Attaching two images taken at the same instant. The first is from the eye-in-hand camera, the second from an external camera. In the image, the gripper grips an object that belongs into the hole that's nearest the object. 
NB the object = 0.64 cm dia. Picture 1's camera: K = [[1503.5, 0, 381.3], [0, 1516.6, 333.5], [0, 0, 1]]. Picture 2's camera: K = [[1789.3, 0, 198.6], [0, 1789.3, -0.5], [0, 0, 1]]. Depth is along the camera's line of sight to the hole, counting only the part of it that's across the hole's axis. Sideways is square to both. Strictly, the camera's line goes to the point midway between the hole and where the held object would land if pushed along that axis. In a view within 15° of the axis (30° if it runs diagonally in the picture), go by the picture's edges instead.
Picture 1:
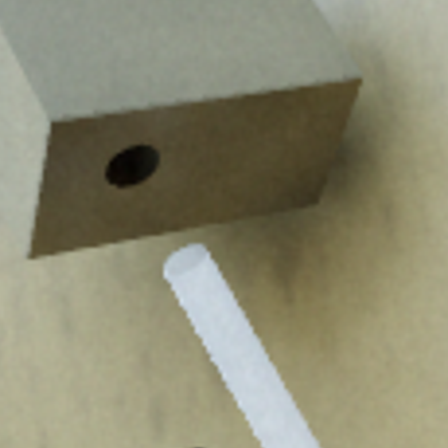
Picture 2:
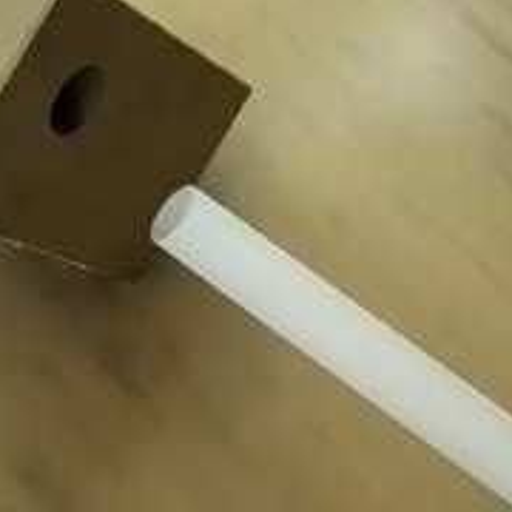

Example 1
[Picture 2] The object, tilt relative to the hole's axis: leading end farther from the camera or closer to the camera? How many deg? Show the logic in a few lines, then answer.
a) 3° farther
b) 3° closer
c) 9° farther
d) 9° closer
If it were straight, the object would be seen about 65° from end-on
It's seen about 68° from end-on
Its tail end leans 68 - 65 = 3° farther from the camera, so its leading end points closer to the camera
Answer: b
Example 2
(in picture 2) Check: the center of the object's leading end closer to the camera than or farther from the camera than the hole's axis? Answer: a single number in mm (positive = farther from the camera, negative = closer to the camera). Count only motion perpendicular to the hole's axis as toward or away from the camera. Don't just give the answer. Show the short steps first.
Picture 2: leading end at [173, 213], hole at [77, 100]
Picture 1: leading end at [184, 260], hole at [132, 166]
Let g be the gap along the axis, d the offset away from picture 2's camera, and s the offset downward in picture 2
s ≈ 4.4 mm
In picture 2 it looks 13.7 mm out along the axis: 0.87 g + 0.49 d - 0.01 s = 13.7
In picture 1 it looks 0.0 mm across the axis (right is positive): 0.85 d - 0.53 s = 0.0
Solving: g = 14.3 mm, d = 2.7 mm
Answer: 2.7
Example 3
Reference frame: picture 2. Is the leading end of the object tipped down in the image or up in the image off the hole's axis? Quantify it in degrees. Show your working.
Leading end at [173, 213]
30 mm back along its center line: [422, 395]
If it were straight, that would be at [429, 377]
The difference has a component of 19.2 px down in the image
At about 11.22 px/mm, that's 19.2 / 11.22 = 1.7 mm
Its tail end leans asin(1.7 / 30) = 3° that way, so its leading end points up in the image
Answer: up, 3°
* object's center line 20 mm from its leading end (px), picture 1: [251, 376]
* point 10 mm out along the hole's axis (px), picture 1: [161, 218]
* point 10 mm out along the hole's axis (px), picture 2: [153, 147]
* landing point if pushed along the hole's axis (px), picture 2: [65, 144]
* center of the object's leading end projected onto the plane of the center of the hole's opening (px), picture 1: [144, 186]
